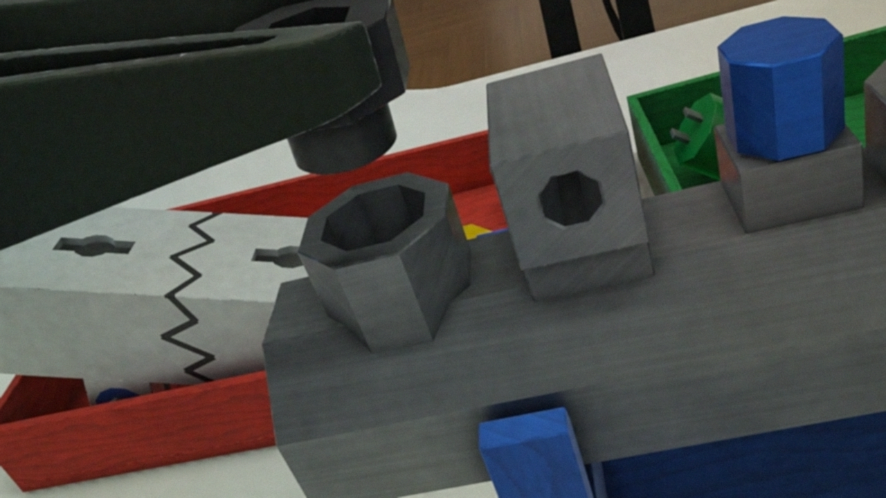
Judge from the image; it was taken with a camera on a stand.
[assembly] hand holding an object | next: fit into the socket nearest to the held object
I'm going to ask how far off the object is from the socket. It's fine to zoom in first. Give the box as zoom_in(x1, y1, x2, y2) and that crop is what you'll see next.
zoom_in(170, 0, 500, 330)
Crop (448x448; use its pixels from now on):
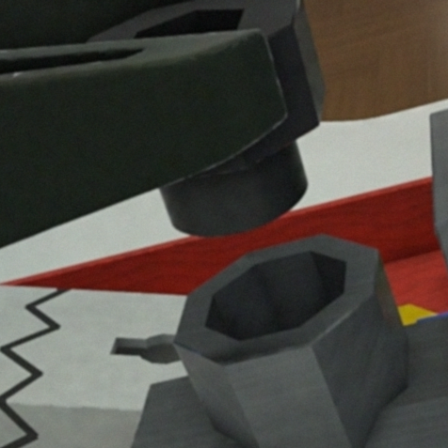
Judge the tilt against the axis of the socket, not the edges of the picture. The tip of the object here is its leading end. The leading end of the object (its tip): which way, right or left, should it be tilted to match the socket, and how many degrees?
Right, 4°
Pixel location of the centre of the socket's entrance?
(276, 294)
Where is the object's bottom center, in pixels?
(239, 201)
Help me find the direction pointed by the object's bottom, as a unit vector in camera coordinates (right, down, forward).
[0.22, 0.81, 0.54]
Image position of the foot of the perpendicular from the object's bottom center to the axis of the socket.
(238, 200)
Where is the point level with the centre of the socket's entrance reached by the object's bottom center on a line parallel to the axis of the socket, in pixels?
(277, 295)
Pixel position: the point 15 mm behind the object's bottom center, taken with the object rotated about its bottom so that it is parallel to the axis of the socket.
(192, 85)
